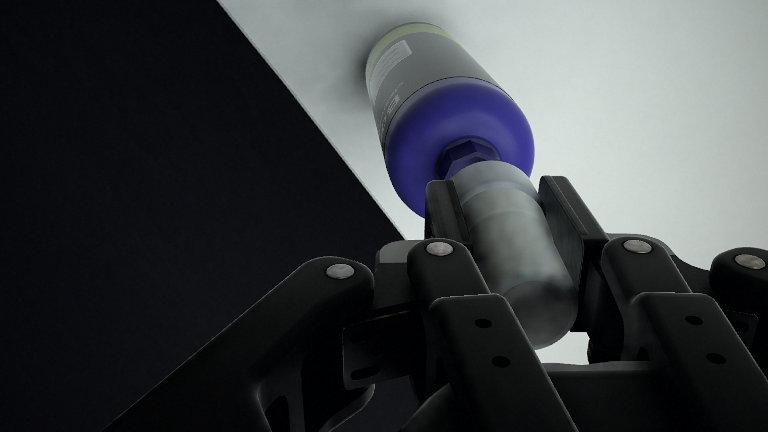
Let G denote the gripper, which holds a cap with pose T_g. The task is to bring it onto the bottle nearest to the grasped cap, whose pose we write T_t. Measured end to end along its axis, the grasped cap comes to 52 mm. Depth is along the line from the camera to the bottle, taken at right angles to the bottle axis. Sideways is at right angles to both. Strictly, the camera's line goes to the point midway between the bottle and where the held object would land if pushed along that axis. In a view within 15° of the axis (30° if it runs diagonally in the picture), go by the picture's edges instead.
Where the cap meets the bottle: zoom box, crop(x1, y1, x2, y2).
crop(350, 60, 630, 340)
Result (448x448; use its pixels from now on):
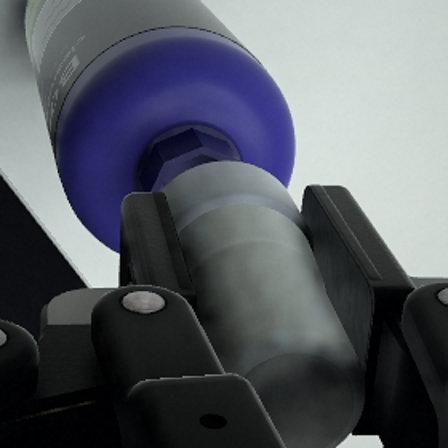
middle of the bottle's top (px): (200, 196)
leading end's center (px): (220, 232)
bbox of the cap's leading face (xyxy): [143, 159, 297, 301]
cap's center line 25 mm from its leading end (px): (249, 304)
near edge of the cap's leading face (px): (185, 169)
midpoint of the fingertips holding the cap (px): (228, 244)
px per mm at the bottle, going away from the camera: 4.9
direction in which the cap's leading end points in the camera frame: [-0.03, -0.42, 0.91]
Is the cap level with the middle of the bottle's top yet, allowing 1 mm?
no
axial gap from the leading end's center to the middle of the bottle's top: 29.6 mm
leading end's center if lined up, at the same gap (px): (236, 262)
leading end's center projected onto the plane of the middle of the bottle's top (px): (185, 169)
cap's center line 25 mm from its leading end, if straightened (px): (258, 302)
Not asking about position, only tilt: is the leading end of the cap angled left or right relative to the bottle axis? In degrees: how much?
right, 3°
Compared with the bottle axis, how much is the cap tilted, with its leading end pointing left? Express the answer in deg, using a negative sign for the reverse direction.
-3
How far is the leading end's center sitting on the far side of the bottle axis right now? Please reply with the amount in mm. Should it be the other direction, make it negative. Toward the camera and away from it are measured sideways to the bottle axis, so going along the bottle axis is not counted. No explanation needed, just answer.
-6.2
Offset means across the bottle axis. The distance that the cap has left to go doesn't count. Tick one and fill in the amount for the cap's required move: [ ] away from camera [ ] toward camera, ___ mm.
Away from camera, 6.2 mm
